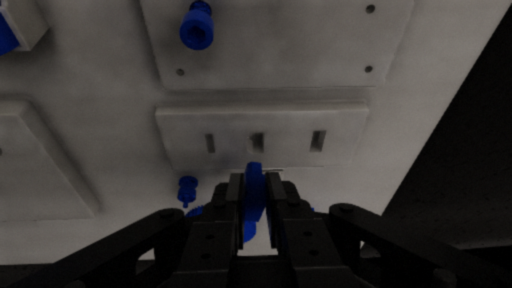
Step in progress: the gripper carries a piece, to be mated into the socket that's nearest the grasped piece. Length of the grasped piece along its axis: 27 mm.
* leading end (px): (251, 171)
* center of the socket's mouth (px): (255, 143)
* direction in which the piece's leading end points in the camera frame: [-0.04, -0.68, 0.74]
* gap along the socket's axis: 15 mm
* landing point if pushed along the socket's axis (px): (250, 152)
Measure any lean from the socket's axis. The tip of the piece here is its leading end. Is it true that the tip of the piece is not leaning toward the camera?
Yes
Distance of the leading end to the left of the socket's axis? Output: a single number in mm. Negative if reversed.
3
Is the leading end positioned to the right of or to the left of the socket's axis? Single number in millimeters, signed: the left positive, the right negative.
3
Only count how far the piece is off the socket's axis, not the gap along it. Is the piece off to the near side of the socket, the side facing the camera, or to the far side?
far
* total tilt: 5°
